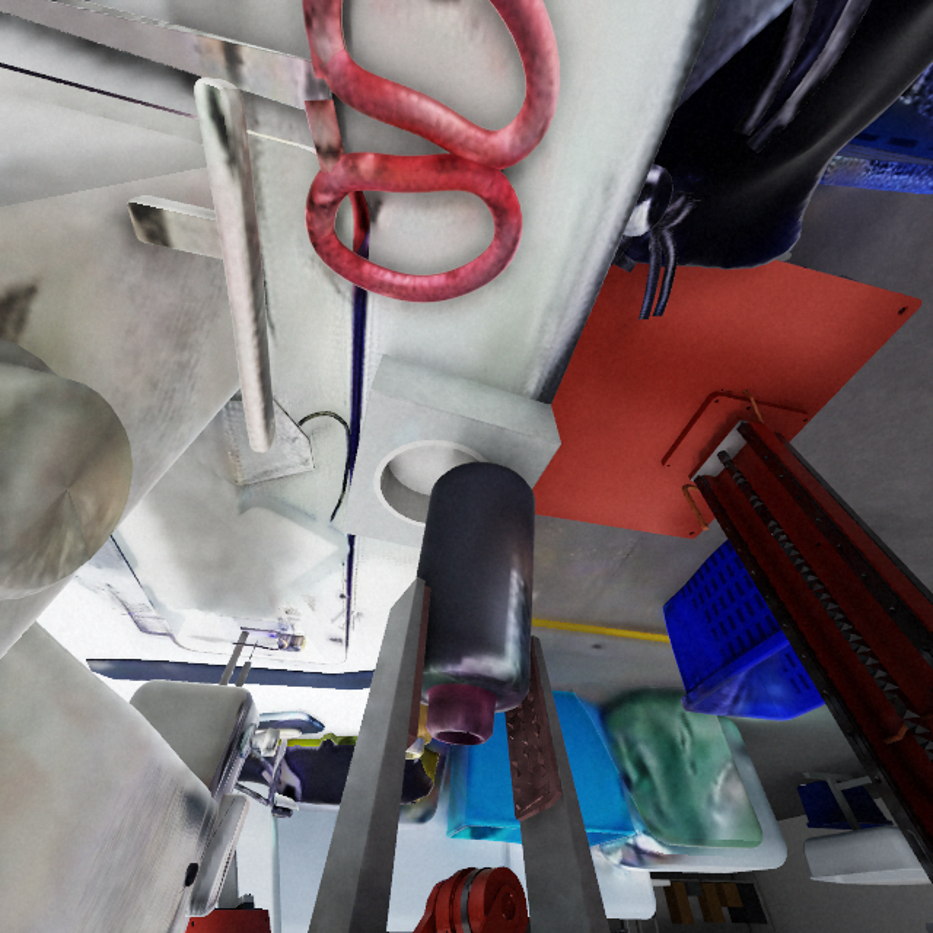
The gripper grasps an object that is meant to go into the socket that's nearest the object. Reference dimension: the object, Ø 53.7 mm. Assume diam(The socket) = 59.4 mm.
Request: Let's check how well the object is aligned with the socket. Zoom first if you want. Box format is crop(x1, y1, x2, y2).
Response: crop(320, 410, 750, 840)
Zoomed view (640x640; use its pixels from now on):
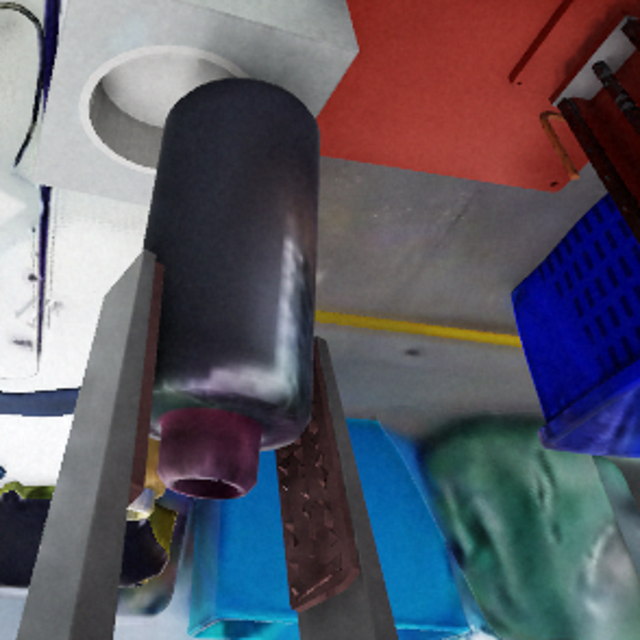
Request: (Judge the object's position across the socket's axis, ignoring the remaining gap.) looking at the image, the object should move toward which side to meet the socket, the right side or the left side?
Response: the left side
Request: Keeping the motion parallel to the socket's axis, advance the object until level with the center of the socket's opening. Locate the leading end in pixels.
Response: (241, 119)
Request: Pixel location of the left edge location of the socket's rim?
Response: (88, 115)
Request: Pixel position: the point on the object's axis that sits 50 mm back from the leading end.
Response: (230, 256)
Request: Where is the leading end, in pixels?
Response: (242, 130)
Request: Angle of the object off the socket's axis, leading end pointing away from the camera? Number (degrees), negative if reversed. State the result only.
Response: -1
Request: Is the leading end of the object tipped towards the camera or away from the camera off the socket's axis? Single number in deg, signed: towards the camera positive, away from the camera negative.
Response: 1
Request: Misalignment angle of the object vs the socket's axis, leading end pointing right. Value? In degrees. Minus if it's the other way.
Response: 5
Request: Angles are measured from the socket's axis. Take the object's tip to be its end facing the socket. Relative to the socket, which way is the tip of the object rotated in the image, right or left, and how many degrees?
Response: Right, 5 degrees
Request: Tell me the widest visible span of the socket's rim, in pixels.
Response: 168 px
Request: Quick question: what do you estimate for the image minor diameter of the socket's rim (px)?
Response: 117 px
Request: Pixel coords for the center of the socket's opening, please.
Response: (172, 117)
